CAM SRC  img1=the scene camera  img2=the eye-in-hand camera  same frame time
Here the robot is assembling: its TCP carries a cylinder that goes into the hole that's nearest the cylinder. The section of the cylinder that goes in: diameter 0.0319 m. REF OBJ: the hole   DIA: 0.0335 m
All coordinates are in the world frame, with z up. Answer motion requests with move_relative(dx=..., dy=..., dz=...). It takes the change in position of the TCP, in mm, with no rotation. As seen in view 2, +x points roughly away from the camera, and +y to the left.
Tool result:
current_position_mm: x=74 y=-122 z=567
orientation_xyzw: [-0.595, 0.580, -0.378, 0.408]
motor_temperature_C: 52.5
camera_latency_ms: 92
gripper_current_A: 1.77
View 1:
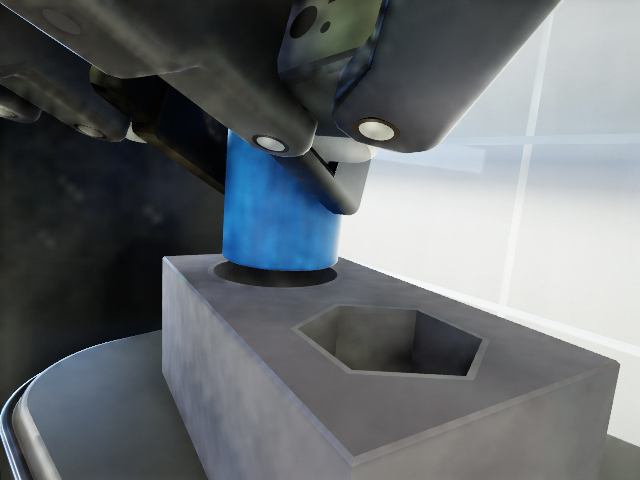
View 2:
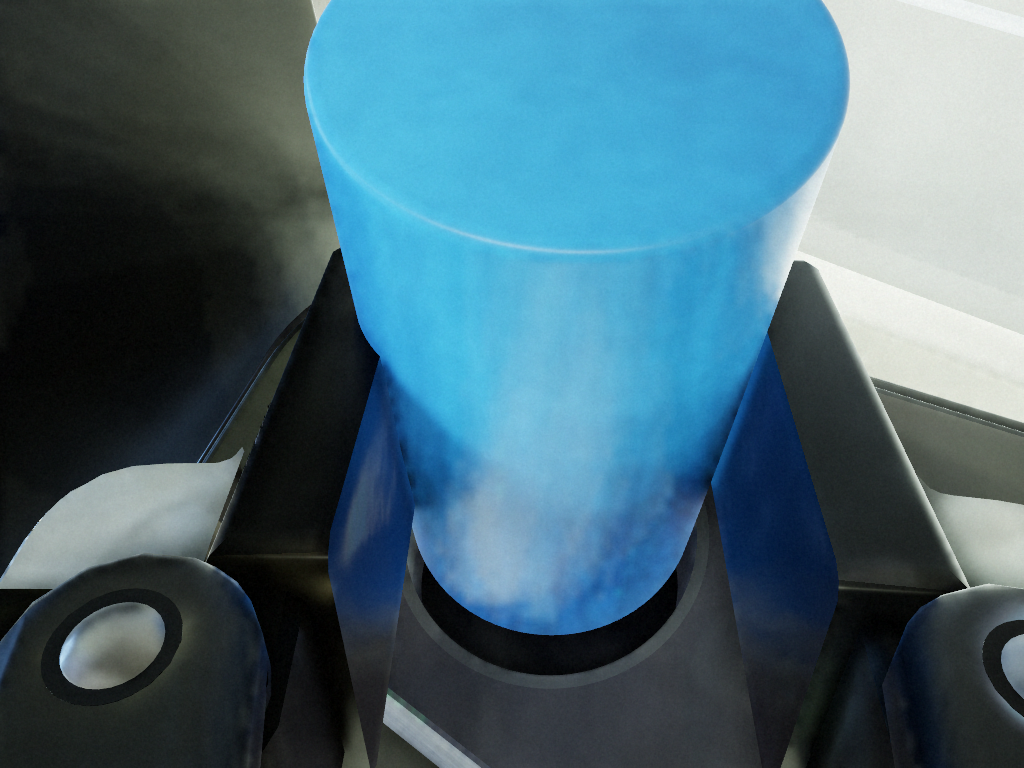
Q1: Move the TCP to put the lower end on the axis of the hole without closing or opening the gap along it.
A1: move_relative(dx=-2, dy=0, dz=0)

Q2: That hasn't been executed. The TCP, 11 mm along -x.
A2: move_relative(dx=-11, dy=0, dz=0)
